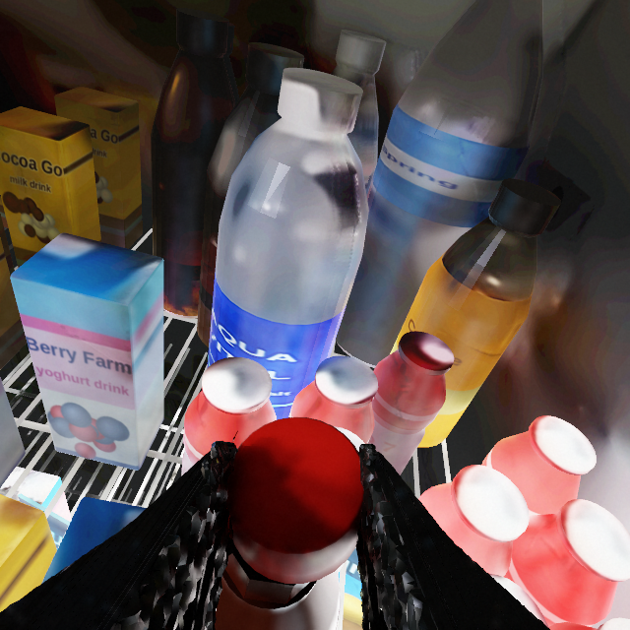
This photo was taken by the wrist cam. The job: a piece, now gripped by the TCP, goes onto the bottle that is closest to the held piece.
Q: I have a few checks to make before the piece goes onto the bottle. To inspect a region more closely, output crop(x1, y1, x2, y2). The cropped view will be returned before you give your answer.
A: crop(180, 390, 420, 630)
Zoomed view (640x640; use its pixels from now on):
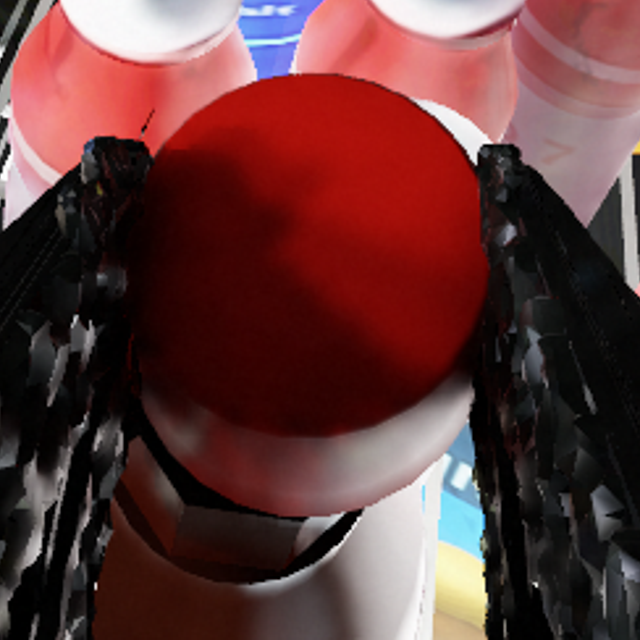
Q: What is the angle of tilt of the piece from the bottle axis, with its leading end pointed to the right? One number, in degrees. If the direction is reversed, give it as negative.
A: 8
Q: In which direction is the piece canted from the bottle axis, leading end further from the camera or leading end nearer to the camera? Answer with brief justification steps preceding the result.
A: Leading end at [311, 312]
10 mm back along its center line: [311, 263]
If it were straight, that would be at [334, 252]
The difference has a component of 17.3 px nearer to the camera
At about 11.33 px/mm, that's 17.3 / 11.33 = 1.5 mm
Its upper end leans asin(1.5 / 10) = 9° that way, so its leading end points further from the camera
Answer: Further
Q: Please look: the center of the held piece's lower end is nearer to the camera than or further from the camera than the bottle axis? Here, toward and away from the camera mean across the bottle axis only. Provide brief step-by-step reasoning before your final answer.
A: Leading end at [311, 312], bottle at [261, 364]
Gap along the axis ≈ 5.2 mm
Pushed straight on, it lands at [300, 342]
Its miss has a component of 35.6 px further from the camera
Scale that way ≈ 11.17 px/mm
Offset = 35.6 / 11.17 = 3.2 mm
Answer: Further
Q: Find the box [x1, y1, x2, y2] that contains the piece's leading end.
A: [129, 149, 490, 516]
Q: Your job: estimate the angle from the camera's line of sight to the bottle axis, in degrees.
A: 26 degrees
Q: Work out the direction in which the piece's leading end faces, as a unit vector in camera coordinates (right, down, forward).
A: [-0.03, 0.71, 0.71]
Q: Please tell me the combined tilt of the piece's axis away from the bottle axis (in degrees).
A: 12 degrees
